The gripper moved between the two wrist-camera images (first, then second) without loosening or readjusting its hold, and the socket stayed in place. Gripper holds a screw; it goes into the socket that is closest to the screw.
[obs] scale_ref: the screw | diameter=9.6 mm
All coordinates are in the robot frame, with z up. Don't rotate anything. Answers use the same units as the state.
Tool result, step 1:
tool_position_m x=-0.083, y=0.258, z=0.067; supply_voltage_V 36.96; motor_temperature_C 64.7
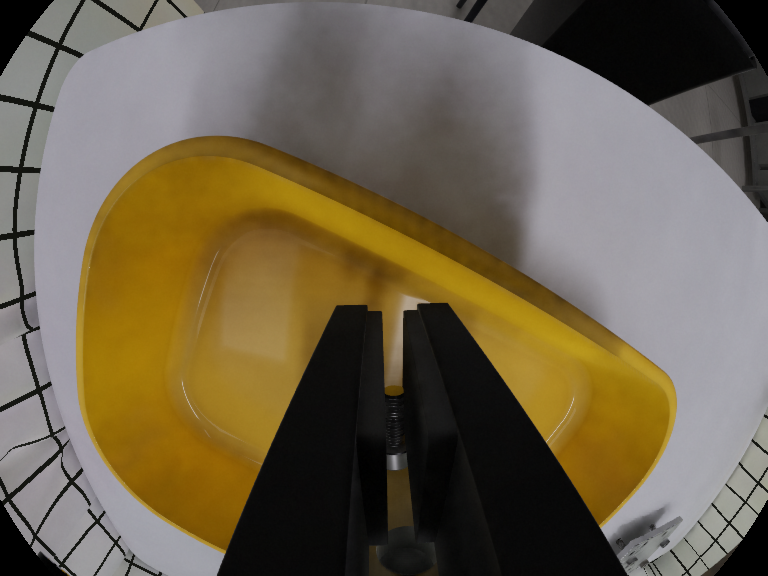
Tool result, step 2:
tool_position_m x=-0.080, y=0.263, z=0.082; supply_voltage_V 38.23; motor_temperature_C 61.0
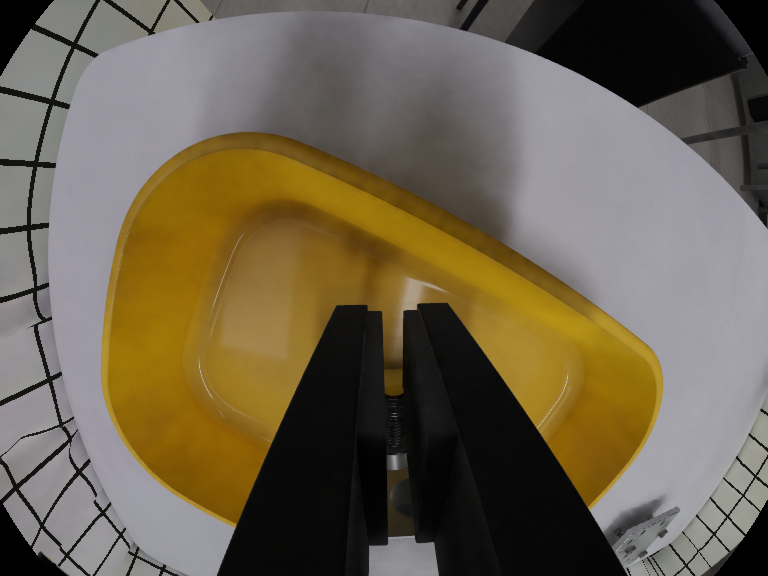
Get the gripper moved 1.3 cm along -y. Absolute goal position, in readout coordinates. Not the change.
x=-0.080, y=0.250, z=0.082
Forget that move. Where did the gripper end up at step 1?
x=-0.083, y=0.258, z=0.067
